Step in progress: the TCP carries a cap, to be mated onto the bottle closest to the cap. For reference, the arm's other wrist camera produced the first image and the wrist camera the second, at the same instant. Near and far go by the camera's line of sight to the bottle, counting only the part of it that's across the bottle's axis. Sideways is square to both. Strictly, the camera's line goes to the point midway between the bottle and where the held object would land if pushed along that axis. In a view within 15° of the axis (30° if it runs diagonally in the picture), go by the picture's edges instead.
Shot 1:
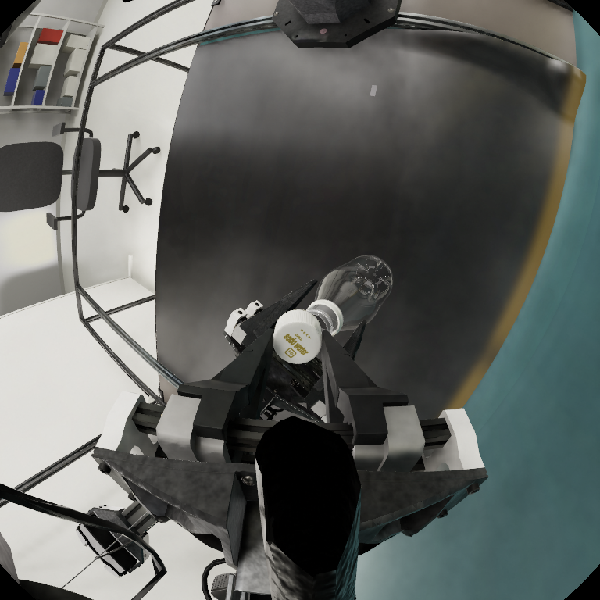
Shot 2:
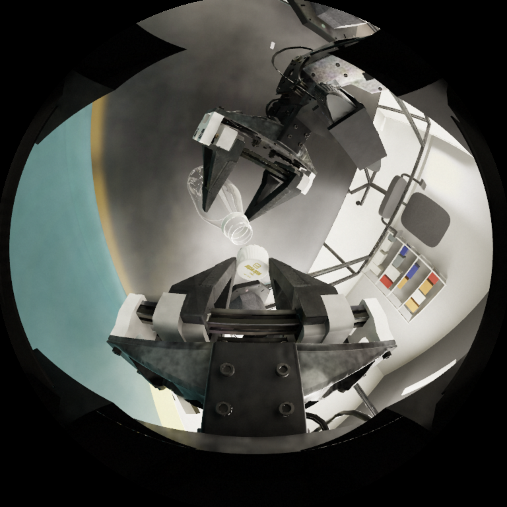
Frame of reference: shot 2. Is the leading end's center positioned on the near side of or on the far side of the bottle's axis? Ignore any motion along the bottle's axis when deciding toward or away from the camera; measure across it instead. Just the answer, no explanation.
Far side
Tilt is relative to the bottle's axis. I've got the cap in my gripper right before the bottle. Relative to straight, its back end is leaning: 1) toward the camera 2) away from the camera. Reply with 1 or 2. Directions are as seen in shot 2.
1
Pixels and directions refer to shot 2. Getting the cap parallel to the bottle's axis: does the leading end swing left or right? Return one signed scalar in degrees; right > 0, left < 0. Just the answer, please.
-23
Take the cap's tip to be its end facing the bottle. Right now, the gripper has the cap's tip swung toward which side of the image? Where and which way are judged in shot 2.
Right
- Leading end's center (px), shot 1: (298, 330)
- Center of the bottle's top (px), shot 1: (313, 328)
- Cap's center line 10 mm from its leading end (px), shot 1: (297, 337)
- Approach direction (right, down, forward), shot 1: [0.46, -0.27, 0.85]
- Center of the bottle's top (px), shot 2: (242, 235)
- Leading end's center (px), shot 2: (252, 256)
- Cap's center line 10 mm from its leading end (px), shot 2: (252, 263)
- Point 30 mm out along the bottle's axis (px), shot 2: (255, 253)
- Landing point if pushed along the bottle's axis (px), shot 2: (242, 241)
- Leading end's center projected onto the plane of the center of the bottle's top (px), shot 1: (313, 318)
